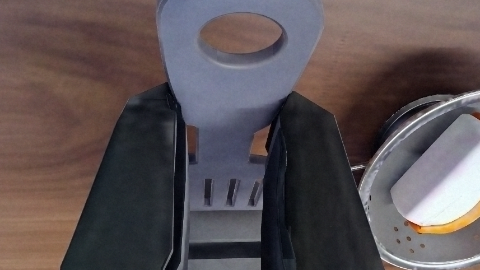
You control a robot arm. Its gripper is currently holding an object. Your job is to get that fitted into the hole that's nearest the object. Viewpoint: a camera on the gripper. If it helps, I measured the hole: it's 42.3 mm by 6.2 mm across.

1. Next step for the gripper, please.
Move the object 1.7 mm left and 14.2 mm towards the camera. Then guide it straight in.
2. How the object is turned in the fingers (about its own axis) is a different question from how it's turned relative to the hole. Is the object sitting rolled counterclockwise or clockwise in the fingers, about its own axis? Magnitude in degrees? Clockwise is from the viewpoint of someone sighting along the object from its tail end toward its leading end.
Counterclockwise, 1°
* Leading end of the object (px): (217, 207)
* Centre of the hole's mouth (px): (206, 249)
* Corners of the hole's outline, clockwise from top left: (138, 241), (272, 238), (274, 257), (137, 260)
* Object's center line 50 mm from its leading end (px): (225, 141)
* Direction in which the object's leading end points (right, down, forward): [-0.08, 0.39, 0.92]
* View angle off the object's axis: 17°
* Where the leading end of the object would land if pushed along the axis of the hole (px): (217, 207)
